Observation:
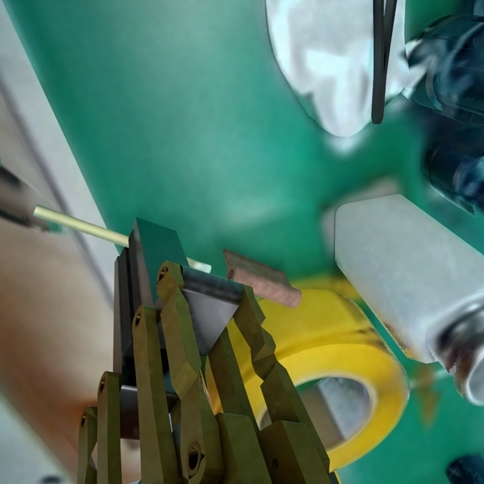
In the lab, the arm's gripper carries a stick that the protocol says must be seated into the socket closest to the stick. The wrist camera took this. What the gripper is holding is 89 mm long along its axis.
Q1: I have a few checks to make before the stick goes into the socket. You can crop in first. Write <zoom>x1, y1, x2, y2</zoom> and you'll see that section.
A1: <zoom>160, 230, 260, 330</zoom>
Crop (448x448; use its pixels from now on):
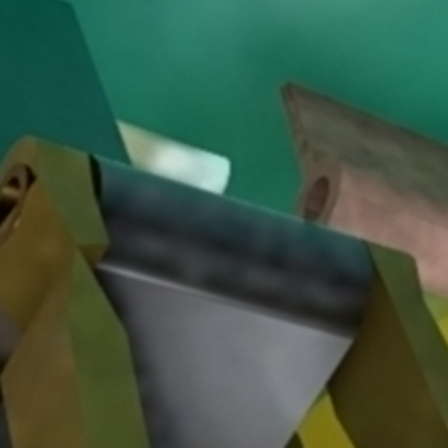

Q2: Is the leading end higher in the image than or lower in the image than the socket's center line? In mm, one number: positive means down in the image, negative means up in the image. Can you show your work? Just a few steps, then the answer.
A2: Leading end at [219, 180], socket at [316, 199]
Gap along the axis ≈ 14.1 mm
Pushed straight in, it lands at [319, 217]
Its miss has a component of 15.6 px down in the image
Scale that way ≈ 8.16 px/mm
Offset = 15.6 / 8.16 = 1.9 mm
Answer: 1.9

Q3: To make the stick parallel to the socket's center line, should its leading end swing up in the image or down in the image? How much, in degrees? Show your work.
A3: Leading end at [219, 180]
10 mm back along its center line: [143, 154]
If it were straight, that would be at [144, 152]
The difference has a component of 1.5 px down in the image
At about 8.57 px/mm, that's 1.5 / 8.57 = 0.2 mm
Its tail end leans asin(0.2 / 10) = 1° that way, so its leading end points up in the image
Answer: 1 degree down

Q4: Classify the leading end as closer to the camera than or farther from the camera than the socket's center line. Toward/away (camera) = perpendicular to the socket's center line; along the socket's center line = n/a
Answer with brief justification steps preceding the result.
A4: Leading end at [219, 180], socket at [316, 199]
Gap along the axis ≈ 14.1 mm
Pushed straight in, it lands at [319, 217]
Its miss has a component of 9.0 px closer to the camera
Scale that way ≈ 3.34 px/mm
Offset = 9.0 / 3.34 = 2.7 mm
Answer: Closer

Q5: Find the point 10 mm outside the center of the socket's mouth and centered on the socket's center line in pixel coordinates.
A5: [246, 173]

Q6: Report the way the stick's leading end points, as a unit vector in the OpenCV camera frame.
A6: [0.85, 0.33, 0.41]

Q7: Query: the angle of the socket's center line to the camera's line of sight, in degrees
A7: 66
